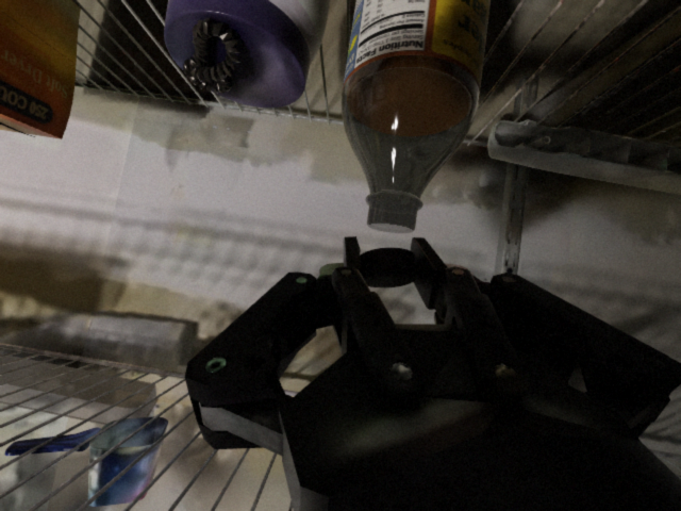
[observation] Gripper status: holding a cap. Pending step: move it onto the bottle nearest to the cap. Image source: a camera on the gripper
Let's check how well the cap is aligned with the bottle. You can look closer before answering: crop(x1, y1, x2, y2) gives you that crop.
crop(320, 190, 430, 300)
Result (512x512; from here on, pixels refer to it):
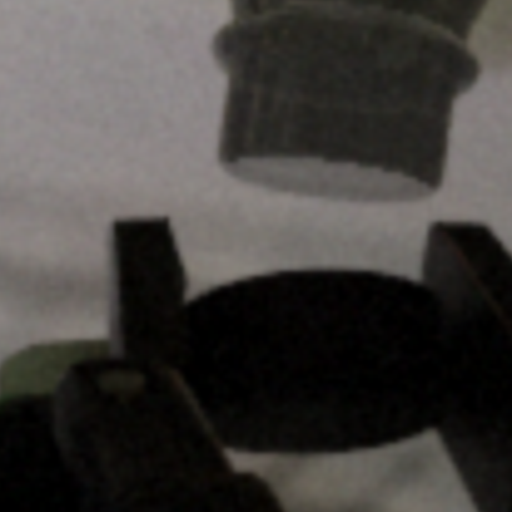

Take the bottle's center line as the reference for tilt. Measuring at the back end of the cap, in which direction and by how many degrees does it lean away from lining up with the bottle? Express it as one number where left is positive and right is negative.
-12°

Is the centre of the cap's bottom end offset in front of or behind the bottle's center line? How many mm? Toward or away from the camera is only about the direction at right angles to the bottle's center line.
Hard to tell from this view: somewhere between 5.0 mm behind and 18.0 mm behind. A closer look or another angle would help.

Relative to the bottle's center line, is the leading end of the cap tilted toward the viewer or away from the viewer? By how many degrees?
15° away

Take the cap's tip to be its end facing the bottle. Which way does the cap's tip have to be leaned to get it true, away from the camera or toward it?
Toward
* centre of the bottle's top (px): [324, 182]
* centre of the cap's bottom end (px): [307, 317]
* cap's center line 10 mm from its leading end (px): [312, 400]
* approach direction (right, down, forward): [0.16, -0.98, 0.08]
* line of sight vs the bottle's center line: 79°
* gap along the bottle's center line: 14.4 mm
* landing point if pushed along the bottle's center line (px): [325, 194]
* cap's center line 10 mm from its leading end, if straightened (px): [293, 403]
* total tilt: 19°
